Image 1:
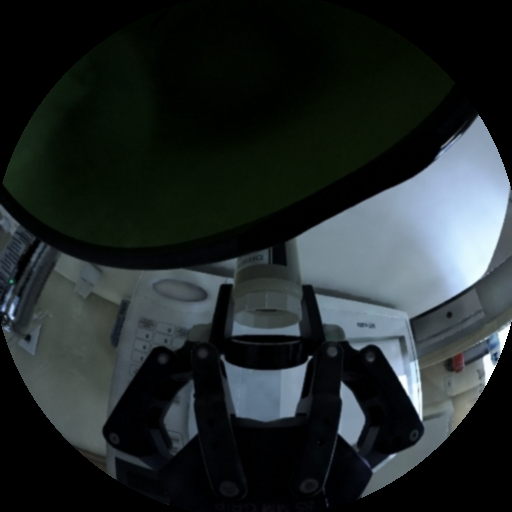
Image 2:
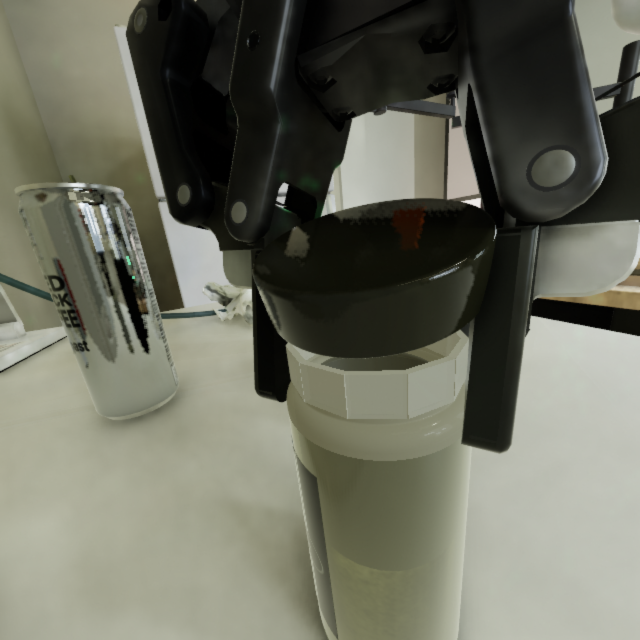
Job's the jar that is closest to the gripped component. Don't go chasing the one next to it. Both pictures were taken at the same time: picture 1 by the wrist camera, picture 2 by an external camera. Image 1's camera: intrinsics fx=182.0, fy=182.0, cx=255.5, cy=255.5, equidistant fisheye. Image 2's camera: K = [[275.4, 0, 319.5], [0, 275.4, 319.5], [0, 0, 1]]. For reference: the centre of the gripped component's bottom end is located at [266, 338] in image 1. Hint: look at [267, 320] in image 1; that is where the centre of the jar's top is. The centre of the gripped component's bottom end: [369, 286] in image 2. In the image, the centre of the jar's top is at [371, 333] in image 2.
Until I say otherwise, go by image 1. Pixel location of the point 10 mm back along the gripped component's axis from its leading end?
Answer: [266, 356]

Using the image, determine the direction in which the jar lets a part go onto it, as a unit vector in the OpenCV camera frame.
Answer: [0.04, -0.79, 0.62]

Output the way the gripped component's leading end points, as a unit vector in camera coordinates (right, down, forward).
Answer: [0.02, -0.95, 0.32]

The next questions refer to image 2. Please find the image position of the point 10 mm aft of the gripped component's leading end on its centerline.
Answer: [362, 242]

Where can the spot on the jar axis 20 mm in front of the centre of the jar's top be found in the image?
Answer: [366, 242]

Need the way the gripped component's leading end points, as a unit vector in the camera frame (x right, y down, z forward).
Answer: [0.23, 0.80, 0.56]

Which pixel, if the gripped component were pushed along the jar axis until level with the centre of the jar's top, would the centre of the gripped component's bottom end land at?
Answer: [371, 332]

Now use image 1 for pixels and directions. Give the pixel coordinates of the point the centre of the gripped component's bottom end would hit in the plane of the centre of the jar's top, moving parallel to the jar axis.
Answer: [267, 319]

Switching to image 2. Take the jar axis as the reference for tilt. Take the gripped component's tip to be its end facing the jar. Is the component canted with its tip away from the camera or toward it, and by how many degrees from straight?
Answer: Tip away from the camera, 18.6°

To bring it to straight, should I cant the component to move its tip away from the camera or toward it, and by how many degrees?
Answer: Tip toward the camera, 18.6°

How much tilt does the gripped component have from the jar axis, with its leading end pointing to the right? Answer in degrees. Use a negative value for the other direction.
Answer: +4.9

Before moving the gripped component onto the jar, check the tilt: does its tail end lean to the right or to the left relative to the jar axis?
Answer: left
